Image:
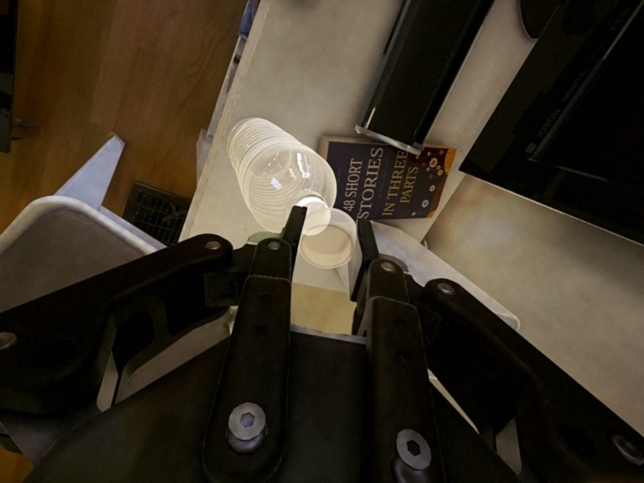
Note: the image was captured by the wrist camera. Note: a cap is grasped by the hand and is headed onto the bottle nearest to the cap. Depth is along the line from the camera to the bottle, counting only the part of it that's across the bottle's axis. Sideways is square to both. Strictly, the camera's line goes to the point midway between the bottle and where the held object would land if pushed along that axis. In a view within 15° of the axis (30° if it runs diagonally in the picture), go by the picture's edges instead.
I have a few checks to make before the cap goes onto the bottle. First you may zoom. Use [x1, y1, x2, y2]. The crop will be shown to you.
[260, 160, 380, 280]
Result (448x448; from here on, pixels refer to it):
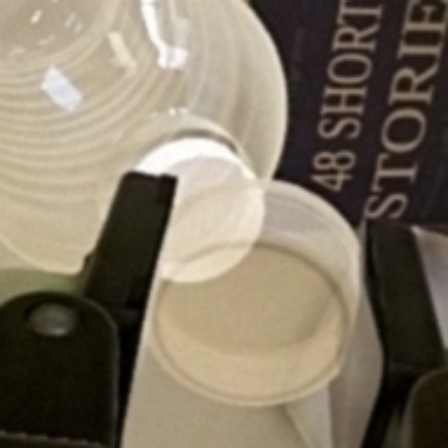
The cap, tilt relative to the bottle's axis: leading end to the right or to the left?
right
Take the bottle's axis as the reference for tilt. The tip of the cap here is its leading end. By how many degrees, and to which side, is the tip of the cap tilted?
23° to the right
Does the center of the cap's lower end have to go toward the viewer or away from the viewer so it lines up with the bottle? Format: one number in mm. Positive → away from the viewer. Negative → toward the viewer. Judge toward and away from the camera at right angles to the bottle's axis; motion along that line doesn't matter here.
+7
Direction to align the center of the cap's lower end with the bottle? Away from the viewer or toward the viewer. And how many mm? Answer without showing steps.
away, 7 mm
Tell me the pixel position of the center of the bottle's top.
(199, 221)
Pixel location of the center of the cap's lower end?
(254, 273)
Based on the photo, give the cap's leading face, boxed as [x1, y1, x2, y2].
[147, 177, 363, 358]
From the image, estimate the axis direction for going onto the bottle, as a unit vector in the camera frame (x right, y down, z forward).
[-0.36, -0.49, 0.80]
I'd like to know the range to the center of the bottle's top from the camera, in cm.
16.2 cm
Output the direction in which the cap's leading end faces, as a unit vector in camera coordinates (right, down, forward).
[0.07, -0.58, 0.81]
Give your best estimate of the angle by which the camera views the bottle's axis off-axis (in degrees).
33°
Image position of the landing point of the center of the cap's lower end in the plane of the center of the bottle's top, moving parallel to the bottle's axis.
(184, 185)
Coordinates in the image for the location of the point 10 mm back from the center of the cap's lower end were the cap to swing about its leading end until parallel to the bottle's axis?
(285, 311)
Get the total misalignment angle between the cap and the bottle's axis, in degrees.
25°
